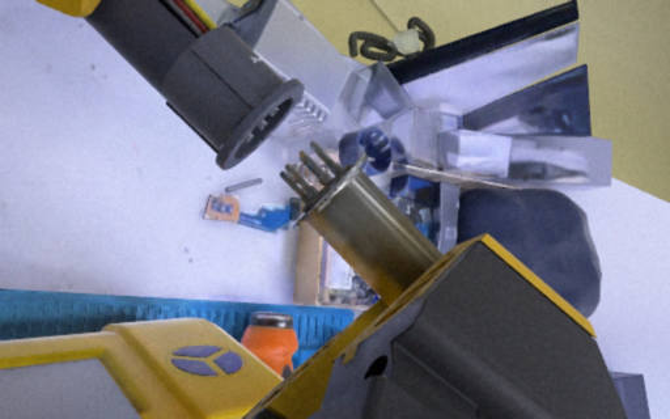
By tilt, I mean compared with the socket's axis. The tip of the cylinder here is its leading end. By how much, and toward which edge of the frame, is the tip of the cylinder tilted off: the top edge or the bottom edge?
2° toward the top edge
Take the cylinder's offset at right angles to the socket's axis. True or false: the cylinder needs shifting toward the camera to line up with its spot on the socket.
True
